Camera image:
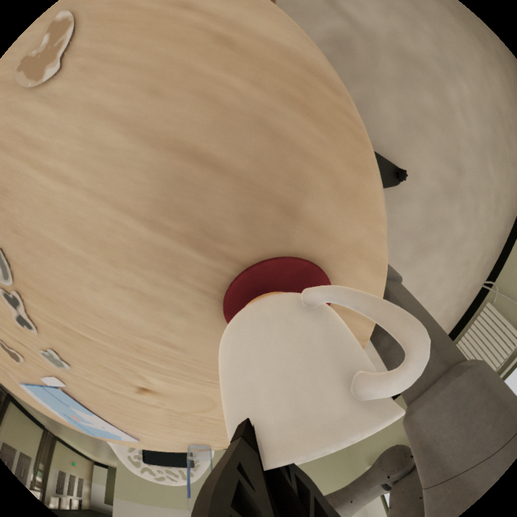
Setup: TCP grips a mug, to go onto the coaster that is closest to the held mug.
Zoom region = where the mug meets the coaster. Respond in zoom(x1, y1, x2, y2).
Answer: zoom(100, 180, 420, 500)
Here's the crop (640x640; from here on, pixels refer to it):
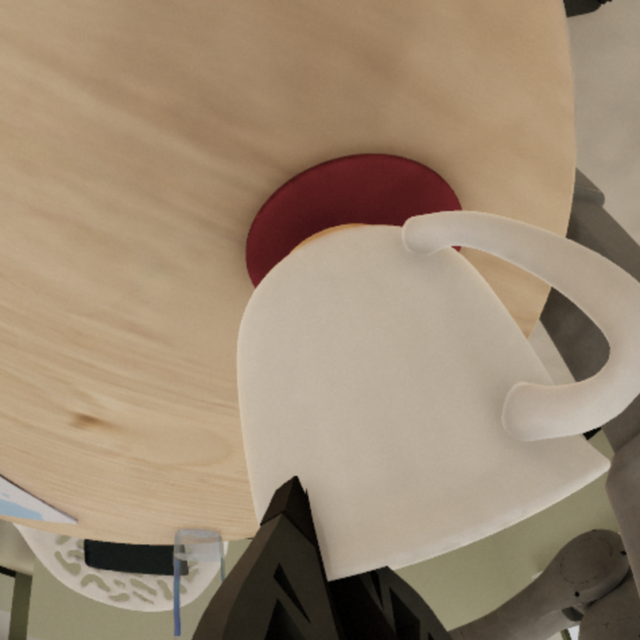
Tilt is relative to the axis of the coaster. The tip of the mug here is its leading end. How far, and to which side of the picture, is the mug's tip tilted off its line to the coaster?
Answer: 4° to the left
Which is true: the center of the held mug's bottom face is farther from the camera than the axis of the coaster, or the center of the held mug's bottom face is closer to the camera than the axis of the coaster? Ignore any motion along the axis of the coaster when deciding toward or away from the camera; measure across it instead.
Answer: Closer
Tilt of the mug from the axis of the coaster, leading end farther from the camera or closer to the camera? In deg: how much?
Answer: Closer, 6°
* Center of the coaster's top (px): (359, 255)
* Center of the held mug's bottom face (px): (340, 269)
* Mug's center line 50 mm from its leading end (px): (383, 385)
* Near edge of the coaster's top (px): (335, 161)
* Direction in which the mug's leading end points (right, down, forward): [-0.22, -0.55, 0.81]
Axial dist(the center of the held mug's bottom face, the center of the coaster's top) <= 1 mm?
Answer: No
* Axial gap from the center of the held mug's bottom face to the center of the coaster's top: 17.0 mm
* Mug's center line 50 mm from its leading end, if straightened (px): (368, 381)
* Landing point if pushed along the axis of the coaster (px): (333, 241)
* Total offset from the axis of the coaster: 14.5 mm
